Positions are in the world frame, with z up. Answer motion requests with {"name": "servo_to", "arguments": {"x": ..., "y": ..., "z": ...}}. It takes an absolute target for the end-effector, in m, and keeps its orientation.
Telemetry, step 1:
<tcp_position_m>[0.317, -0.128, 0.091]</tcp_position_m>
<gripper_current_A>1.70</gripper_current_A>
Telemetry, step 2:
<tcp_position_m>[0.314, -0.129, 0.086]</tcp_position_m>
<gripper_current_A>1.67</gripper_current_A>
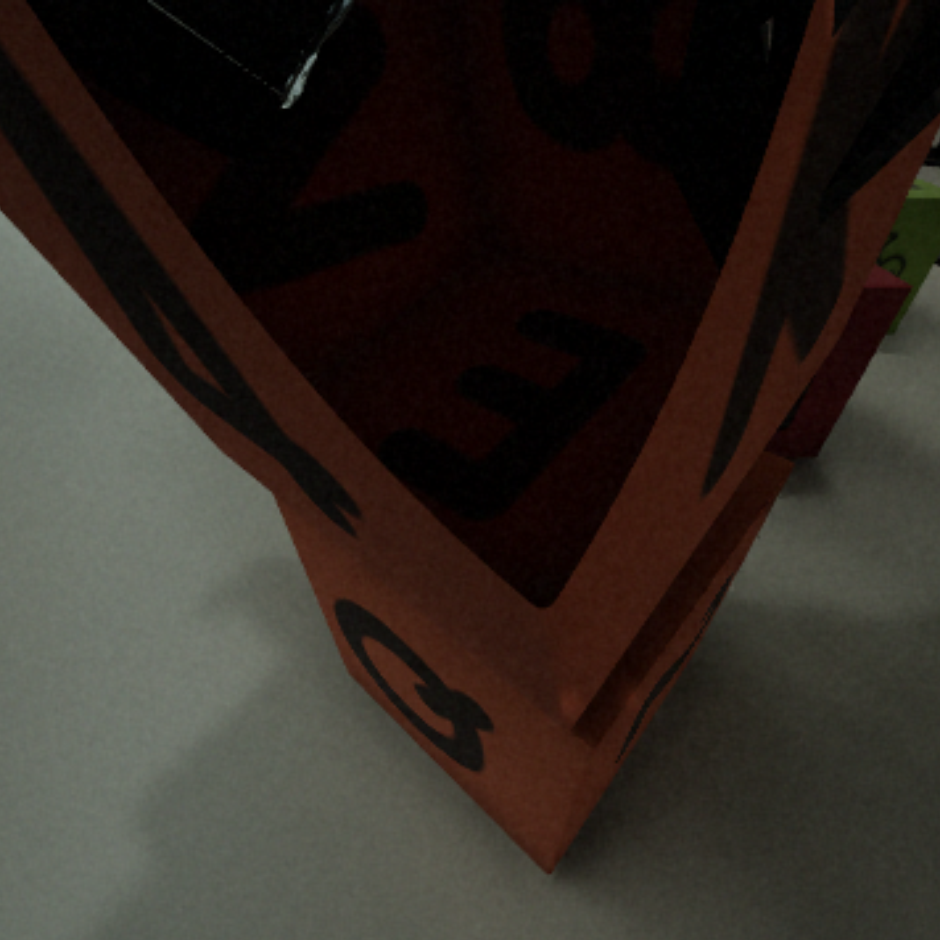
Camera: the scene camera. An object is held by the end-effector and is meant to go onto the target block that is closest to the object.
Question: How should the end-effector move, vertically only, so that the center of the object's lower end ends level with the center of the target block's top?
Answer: {"name": "servo_to", "arguments": {"x": 0.314, "y": -0.129, "z": 0.074}}
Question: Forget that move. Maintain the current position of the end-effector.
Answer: {"name": "servo_to", "arguments": {"x": 0.314, "y": -0.129, "z": 0.086}}
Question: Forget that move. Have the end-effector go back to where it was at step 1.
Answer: {"name": "servo_to", "arguments": {"x": 0.317, "y": -0.128, "z": 0.091}}
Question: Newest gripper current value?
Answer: 1.67 A
